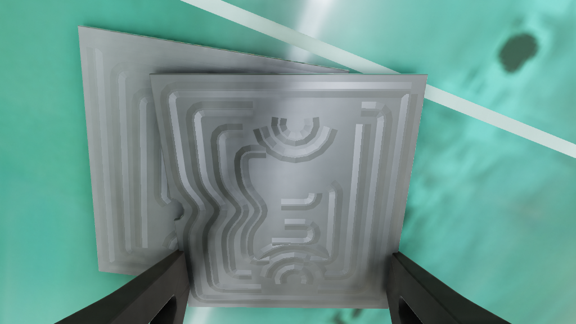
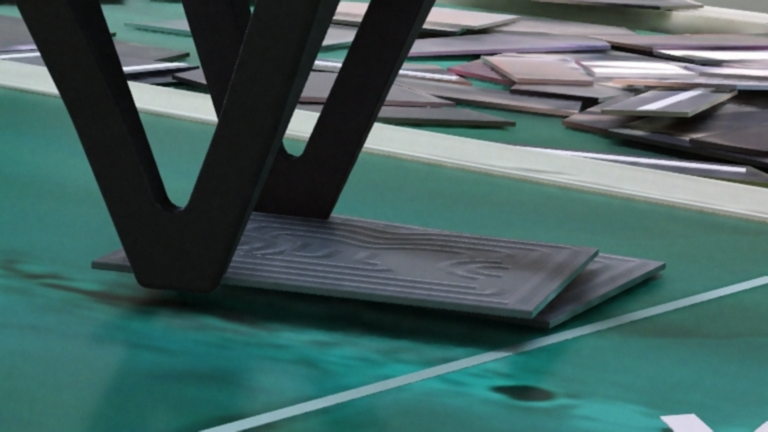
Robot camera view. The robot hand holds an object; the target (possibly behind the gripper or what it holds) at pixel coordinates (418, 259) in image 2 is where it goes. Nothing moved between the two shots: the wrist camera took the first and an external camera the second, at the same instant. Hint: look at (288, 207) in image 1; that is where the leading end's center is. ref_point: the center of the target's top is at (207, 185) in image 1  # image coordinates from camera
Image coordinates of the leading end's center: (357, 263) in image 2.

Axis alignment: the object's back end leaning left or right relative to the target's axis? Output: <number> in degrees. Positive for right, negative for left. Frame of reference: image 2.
0
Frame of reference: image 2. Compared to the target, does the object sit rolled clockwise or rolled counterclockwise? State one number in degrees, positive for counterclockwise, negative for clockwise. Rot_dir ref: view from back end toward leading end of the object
+9
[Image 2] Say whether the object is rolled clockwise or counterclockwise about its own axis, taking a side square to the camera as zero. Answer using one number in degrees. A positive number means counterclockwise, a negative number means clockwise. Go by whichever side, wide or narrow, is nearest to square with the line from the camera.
-14
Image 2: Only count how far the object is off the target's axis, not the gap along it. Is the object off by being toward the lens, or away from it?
Toward the lens, 22.5 mm.
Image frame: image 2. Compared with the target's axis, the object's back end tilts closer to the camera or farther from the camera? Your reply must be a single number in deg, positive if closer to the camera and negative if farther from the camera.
-1
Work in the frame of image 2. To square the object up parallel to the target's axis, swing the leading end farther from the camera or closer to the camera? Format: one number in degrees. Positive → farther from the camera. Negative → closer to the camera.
+1
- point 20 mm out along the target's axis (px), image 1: (189, 223)
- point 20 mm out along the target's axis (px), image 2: (425, 158)
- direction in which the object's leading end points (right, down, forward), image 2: [-0.07, 0.98, 0.16]
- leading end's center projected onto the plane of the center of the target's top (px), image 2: (356, 277)
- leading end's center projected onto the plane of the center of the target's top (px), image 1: (288, 202)
